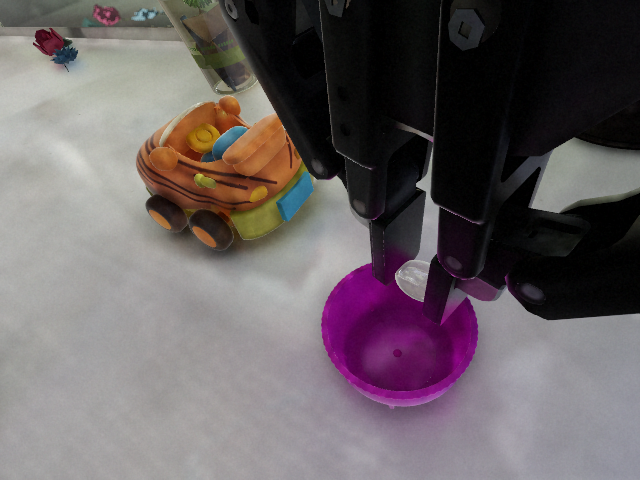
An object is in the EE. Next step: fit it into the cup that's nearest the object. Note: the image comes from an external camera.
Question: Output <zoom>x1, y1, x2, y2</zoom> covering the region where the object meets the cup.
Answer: <zoom>270, 110, 620, 460</zoom>
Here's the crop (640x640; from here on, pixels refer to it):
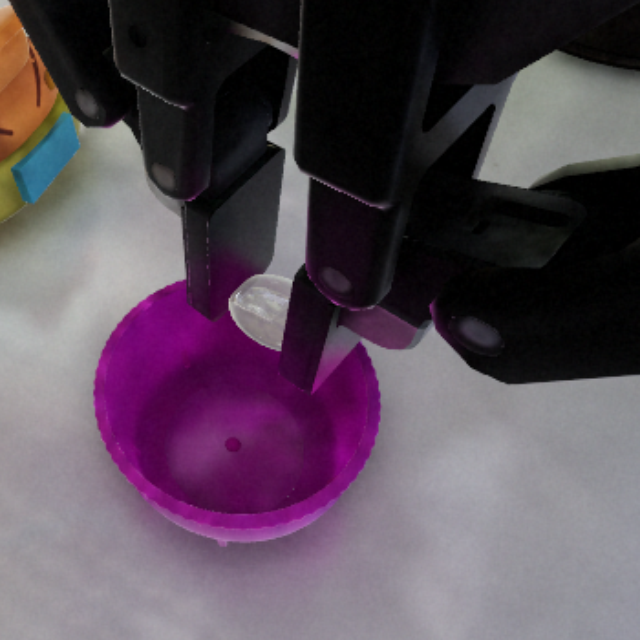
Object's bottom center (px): x=274, y=320
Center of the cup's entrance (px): x=229, y=380
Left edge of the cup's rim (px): x=104, y=374
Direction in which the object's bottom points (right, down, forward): [-0.13, 0.80, 0.59]
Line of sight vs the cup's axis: 29 degrees
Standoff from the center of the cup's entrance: 5.0 mm
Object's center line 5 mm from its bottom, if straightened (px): x=275, y=307
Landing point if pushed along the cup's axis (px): x=274, y=333
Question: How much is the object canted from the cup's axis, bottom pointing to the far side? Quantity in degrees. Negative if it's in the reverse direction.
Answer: -15
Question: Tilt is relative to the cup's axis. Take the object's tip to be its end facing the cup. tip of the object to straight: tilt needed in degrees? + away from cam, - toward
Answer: +15°
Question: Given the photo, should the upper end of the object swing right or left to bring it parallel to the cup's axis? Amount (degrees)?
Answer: Left, 16 degrees
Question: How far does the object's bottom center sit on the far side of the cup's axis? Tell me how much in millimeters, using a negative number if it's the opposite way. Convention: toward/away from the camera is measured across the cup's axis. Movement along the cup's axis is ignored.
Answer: 12.2
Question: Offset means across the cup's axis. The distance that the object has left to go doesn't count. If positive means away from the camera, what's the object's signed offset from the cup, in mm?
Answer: +12.2 mm
